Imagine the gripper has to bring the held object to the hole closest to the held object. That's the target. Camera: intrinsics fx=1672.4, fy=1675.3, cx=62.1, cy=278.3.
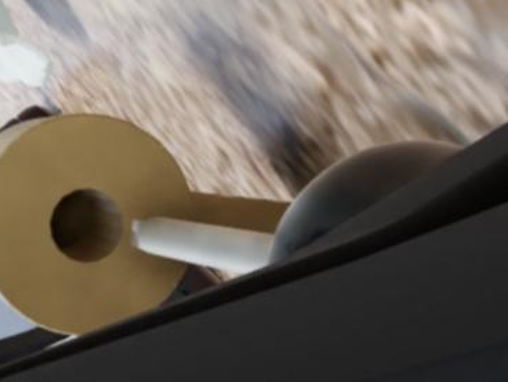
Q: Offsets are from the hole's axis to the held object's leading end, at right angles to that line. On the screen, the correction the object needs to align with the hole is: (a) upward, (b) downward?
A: (a) upward

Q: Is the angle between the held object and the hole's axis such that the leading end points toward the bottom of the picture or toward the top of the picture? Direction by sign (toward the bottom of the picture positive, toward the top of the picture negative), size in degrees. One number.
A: 0

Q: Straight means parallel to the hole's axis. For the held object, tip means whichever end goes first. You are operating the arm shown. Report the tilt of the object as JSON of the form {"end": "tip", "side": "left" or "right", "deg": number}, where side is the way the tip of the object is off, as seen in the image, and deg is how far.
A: {"end": "tip", "side": "left", "deg": 6}

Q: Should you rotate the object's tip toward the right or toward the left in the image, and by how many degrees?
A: Toward the right, 6°

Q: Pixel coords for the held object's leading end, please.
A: (135, 231)

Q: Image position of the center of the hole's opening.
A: (86, 225)

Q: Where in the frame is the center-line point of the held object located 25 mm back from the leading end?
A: (191, 241)

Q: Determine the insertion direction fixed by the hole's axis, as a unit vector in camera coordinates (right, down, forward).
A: [-0.13, -0.08, 0.99]

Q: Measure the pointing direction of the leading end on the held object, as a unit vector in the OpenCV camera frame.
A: [-0.24, -0.08, 0.97]

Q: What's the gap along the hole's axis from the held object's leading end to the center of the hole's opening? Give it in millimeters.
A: Unclear from nearly end-on: about 0 to 13 mm. A side view would settle it.

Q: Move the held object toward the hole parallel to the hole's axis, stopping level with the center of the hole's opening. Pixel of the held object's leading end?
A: (132, 230)

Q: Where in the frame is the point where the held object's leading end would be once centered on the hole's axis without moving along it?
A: (88, 226)

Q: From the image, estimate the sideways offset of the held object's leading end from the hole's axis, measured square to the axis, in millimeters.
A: 6.6

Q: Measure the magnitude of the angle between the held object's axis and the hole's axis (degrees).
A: 6
